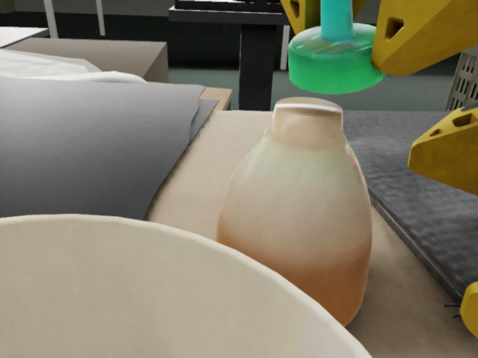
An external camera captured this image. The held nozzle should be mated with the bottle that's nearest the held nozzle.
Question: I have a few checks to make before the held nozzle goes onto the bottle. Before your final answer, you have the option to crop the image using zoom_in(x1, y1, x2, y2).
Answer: zoom_in(230, 0, 460, 230)
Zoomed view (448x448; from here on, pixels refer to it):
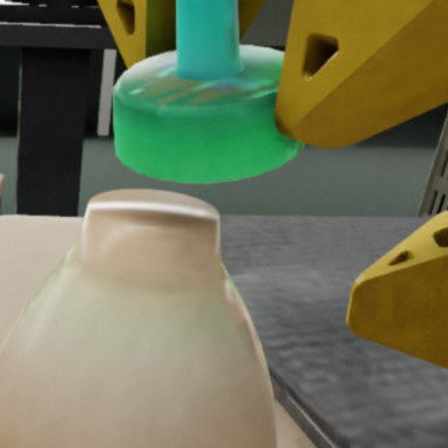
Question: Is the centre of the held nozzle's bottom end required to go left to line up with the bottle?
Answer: Yes
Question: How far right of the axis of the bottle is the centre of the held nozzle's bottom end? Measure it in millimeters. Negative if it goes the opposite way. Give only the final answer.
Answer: 7.9
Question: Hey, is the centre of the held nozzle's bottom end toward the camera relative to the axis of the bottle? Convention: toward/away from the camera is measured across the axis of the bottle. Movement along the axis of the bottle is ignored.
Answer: Yes
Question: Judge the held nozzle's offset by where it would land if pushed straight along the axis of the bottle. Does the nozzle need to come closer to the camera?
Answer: No.
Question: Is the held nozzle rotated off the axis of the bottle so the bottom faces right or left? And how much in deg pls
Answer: Right, 7.8°
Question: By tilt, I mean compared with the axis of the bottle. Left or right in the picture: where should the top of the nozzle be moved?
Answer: Right
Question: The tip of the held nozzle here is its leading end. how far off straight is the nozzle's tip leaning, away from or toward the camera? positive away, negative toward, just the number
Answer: +10.6°
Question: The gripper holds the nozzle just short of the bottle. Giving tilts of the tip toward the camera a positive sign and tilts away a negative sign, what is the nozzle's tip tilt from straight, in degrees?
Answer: -10.6°
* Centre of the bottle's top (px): (152, 208)
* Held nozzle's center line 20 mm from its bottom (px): (209, 24)
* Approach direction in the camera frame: [-0.04, 0.87, 0.48]
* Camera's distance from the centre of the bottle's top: 14.5 cm
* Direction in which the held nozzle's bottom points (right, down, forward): [0.14, 0.79, 0.60]
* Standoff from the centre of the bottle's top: 12.8 mm
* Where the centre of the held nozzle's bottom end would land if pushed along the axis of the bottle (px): (196, 215)
